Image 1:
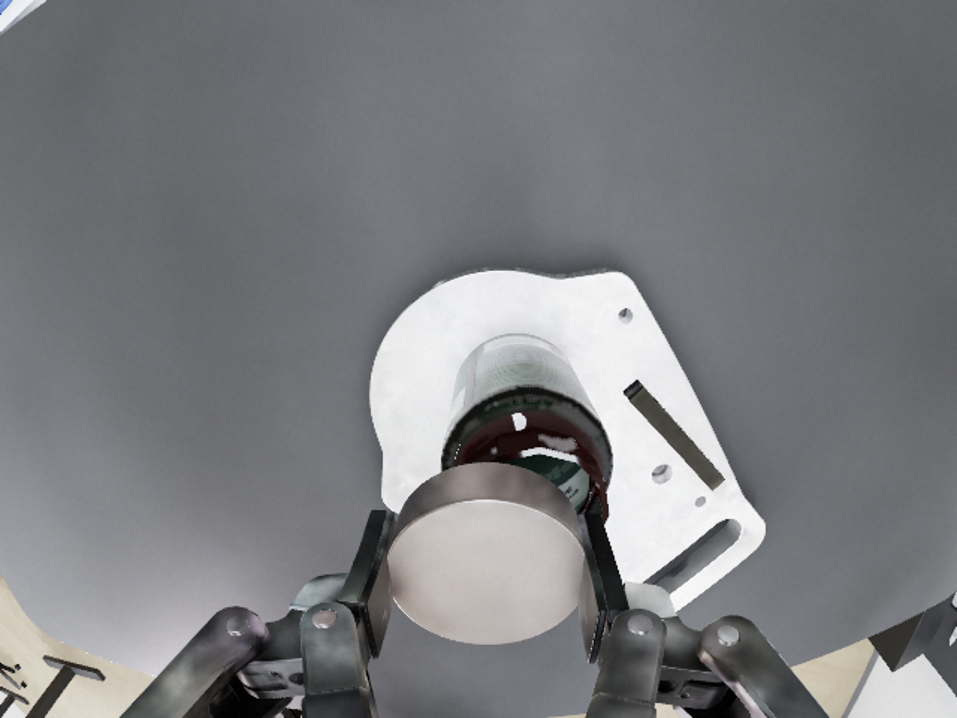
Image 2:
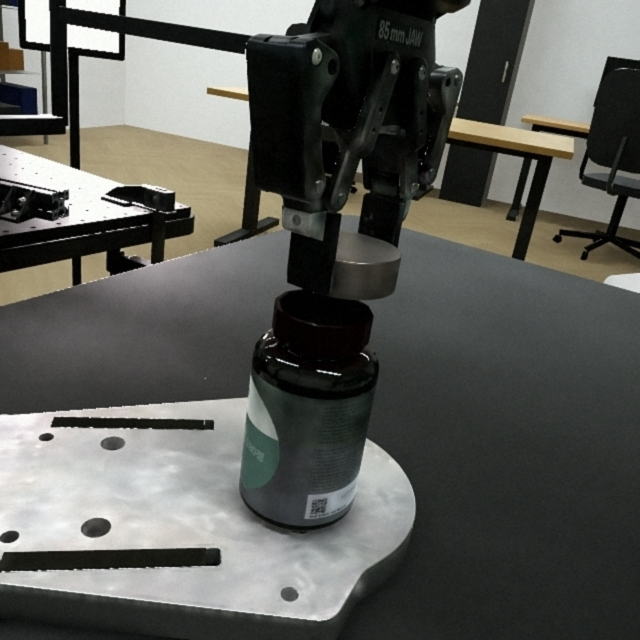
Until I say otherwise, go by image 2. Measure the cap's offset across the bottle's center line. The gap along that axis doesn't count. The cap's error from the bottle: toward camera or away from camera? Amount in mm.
Away from camera, 13.2 mm.

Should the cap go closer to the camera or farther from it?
Closer

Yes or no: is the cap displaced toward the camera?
No

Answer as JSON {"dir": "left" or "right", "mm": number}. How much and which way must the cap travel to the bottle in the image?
{"dir": "left", "mm": 6.0}
